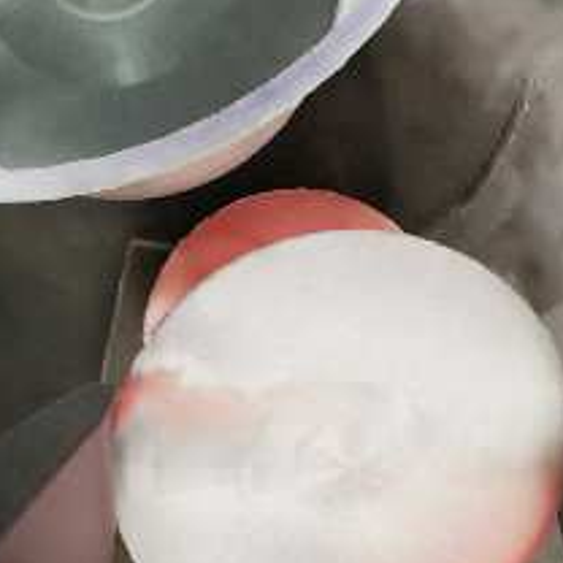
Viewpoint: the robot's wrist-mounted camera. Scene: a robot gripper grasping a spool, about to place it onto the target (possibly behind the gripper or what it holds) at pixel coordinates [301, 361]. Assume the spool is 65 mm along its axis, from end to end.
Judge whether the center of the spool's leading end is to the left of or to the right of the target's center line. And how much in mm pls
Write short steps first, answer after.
Leading end at x=294, y=336, target at x=301, y=361
Gap along the axis ≈ 8.4 mm
Pushed straight on, it lands at x=289, y=330
Its miss has a component of 11.9 px left
Scale that way ≈ 5.05 px/mm
Offset = 11.9 / 5.05 = 2.4 mm
So: left, 2.4 mm

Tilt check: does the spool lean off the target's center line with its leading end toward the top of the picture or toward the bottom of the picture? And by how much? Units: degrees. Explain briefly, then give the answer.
Leading end at x=294, y=336
50 mm back along its center line: x=326, y=426
If it were straight, that would be at x=332, y=392
The difference has a component of 34.5 px toward the bottom of the picture
At about 7.38 px/mm, that's 34.5 / 7.38 = 4.7 mm
Its rear end leans asin(4.7 / 50) = 5° that way, so its leading end points toward the top of the picture
So: up, 5°

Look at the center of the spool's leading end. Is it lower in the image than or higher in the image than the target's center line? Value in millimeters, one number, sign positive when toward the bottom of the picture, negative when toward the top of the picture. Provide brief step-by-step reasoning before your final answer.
Leading end at x=294, y=336, target at x=301, y=361
Gap along the axis ≈ 8.4 mm
Pushed straight on, it lands at x=289, y=330
Its miss has a component of 31.4 px toward the top of the picture
Scale that way ≈ 5.01 px/mm
Offset = 31.4 / 5.01 = 6.3 mm
So: -6.3
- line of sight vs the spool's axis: 15°
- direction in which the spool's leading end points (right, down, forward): [-0.06, -0.26, 0.96]
